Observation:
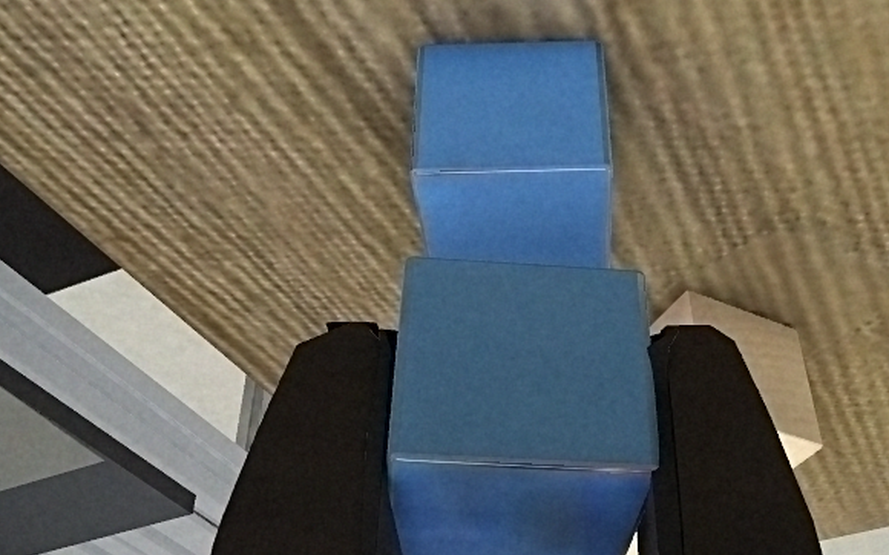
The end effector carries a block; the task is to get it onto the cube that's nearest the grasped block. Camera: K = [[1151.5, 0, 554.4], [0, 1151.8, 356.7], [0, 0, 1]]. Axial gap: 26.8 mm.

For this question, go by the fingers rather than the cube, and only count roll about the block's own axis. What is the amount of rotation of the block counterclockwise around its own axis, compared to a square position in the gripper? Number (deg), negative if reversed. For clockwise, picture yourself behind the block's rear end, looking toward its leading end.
-7
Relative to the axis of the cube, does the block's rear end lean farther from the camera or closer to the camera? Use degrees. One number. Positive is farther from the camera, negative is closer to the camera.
-1
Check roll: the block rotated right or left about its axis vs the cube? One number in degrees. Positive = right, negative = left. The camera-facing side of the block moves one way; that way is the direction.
8
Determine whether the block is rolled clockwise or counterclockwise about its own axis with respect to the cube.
clockwise
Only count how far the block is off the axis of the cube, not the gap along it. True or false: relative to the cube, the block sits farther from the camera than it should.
False
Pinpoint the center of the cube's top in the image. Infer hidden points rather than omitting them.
(516, 240)
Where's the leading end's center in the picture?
(515, 333)
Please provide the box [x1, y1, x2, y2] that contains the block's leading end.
[400, 251, 645, 403]
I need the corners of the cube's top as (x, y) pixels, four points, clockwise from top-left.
(408, 172), (614, 165), (610, 299), (431, 305)
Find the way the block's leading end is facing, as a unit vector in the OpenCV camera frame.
[-0.01, -0.79, 0.61]
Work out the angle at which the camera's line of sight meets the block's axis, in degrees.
51°
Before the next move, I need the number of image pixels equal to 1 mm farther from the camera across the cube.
4.4
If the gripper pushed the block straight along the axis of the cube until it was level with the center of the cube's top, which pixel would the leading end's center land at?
(514, 188)
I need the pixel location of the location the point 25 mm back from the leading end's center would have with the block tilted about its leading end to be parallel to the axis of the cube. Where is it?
(516, 499)
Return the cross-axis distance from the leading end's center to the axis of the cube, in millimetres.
11.3 mm
